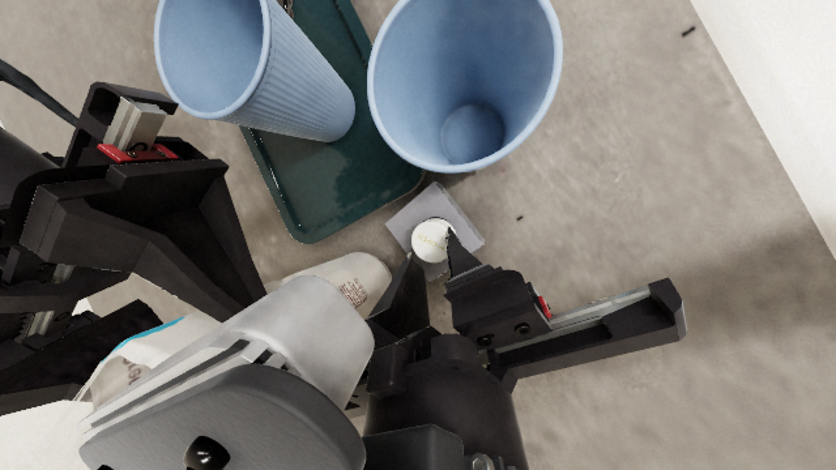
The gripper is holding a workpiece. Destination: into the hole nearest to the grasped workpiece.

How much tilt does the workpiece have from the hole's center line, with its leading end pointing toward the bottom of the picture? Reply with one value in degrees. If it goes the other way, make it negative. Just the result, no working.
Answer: -5
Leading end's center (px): (437, 238)
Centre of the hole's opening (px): (435, 236)
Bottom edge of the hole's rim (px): (435, 256)
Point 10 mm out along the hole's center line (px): (432, 238)
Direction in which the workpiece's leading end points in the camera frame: [0.35, -0.20, 0.91]
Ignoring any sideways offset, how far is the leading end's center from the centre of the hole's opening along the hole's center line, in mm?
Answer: Can't tell exactly when looking along the axis: probably 0 to 16 mm. A look from the side would help.
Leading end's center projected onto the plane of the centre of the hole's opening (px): (439, 236)
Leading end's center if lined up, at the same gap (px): (432, 238)
